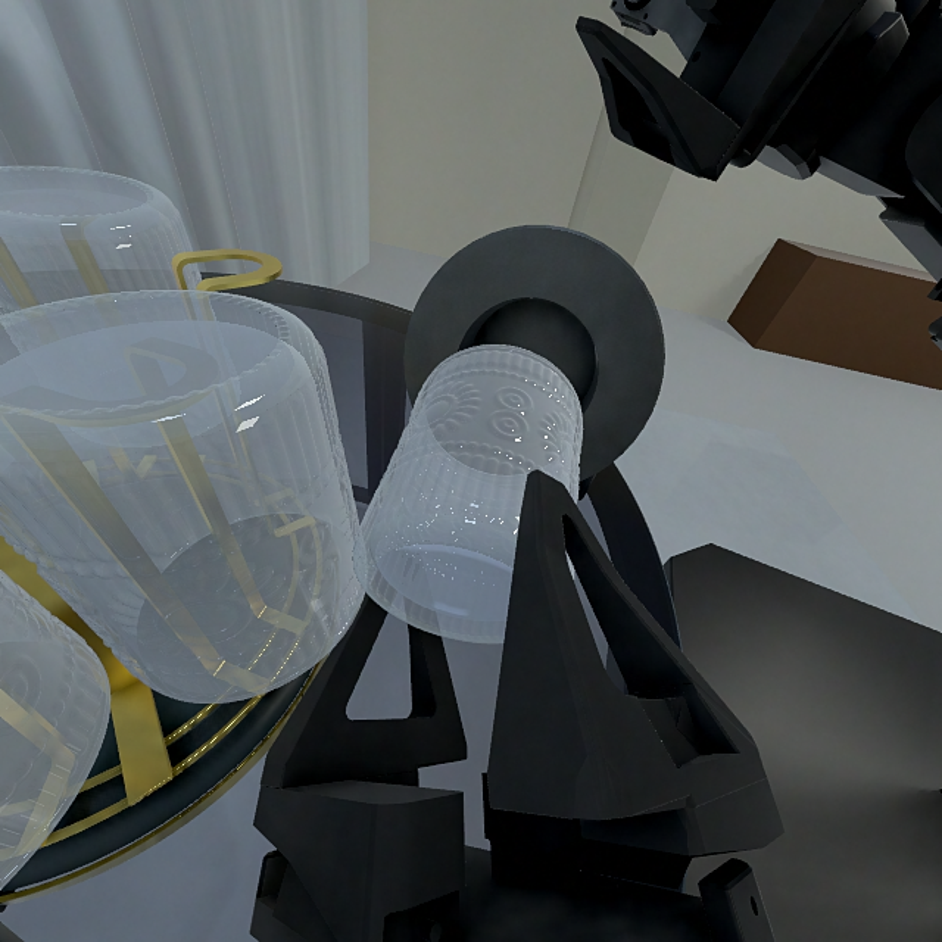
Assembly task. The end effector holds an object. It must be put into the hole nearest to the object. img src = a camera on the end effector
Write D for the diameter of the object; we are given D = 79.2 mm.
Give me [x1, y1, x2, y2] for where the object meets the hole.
[300, 190, 720, 610]
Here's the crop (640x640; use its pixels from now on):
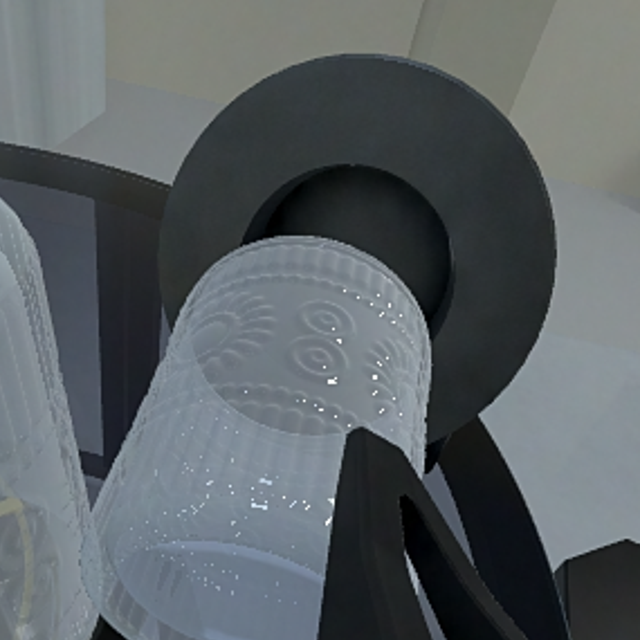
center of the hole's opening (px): (340, 283)
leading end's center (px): (302, 350)
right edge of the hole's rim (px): (454, 288)
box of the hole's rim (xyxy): [236, 164, 454, 386]
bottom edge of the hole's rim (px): (335, 386)
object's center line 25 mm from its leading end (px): (290, 400)
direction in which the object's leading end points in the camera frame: [0.19, -0.68, 0.71]

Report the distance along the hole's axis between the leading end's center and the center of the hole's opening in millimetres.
Can't tell exactly from nearly end-on: roughly 31 to 56 mm. A look from the side would help.
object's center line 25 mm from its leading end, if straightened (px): (286, 375)
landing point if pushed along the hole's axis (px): (323, 318)

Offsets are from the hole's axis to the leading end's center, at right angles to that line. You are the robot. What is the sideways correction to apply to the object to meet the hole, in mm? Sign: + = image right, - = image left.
+5.8 mm

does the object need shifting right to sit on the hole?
yes

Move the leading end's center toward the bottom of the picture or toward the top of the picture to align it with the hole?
up

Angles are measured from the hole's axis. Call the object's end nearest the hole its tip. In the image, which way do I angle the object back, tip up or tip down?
Tip down

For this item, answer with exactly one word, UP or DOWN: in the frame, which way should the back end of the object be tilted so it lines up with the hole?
UP

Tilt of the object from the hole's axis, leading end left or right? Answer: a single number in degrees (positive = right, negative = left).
-2
